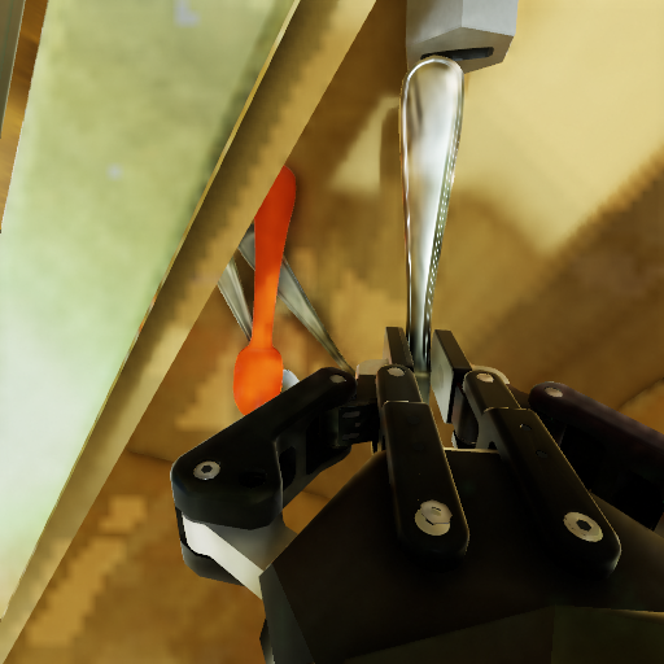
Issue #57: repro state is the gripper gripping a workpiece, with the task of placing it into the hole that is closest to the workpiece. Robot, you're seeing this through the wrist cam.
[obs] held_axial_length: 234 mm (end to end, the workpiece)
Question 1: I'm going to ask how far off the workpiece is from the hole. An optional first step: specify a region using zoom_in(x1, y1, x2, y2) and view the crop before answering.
zoom_in(260, 0, 620, 360)
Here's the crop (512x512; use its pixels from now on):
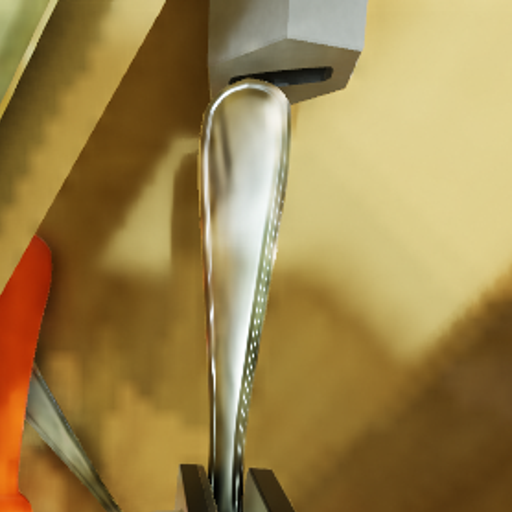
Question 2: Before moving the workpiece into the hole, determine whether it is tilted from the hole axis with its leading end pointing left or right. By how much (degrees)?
1 degree right
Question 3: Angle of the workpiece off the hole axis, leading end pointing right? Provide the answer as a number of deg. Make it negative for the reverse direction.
+1
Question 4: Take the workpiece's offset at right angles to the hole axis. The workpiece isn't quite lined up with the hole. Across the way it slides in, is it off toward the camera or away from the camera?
toward
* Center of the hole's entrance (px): [279, 78]
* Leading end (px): [248, 83]
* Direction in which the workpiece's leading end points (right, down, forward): [0.01, -0.98, -0.22]
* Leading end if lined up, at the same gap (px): [279, 92]
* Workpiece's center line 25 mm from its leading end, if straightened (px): [243, 191]
